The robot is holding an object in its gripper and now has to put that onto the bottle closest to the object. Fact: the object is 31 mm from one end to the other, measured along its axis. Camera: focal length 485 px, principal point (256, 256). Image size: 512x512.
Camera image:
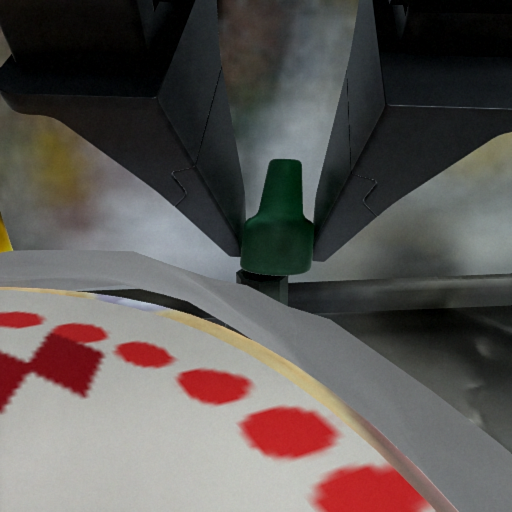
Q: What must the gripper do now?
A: Tilt the object's back end 2° to the left and 11° nearer to the camera, pivoting on its bottom. Shift the object 4.0 mm to the left and 9.3 mm further from the camera. Then slide it straight on.

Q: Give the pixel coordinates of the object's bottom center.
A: (275, 269)

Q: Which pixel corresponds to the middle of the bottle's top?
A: (261, 273)

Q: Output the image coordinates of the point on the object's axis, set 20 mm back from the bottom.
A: (278, 198)

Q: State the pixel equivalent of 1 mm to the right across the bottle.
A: 3.3

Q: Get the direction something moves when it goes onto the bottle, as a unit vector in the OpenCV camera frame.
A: [0.00, 0.94, 0.35]

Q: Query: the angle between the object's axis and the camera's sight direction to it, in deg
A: 79

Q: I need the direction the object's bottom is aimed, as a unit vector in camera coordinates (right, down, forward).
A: [-0.04, 0.98, 0.17]

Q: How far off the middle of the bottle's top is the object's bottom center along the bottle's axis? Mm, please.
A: 5.1 mm

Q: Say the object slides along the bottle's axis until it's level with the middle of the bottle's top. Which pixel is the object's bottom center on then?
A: (275, 285)
